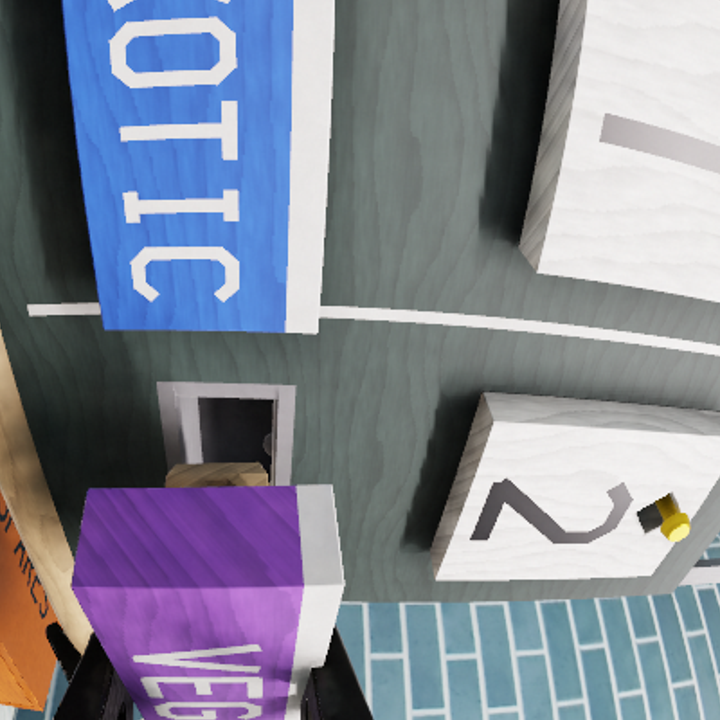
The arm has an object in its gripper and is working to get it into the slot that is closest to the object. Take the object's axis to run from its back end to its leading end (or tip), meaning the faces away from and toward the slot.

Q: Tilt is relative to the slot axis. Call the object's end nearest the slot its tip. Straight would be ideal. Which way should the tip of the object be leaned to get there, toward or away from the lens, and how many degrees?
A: Away from the lens, 5°
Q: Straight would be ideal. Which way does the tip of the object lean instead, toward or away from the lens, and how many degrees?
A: Toward the lens, 5°
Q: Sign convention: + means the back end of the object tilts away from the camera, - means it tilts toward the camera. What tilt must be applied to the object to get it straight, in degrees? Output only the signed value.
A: -5
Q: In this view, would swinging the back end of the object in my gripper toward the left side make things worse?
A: No
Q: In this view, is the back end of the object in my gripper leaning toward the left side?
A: No
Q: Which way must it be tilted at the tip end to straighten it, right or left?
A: right
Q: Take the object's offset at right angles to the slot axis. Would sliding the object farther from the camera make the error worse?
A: No
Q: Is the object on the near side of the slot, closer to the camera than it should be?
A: Yes
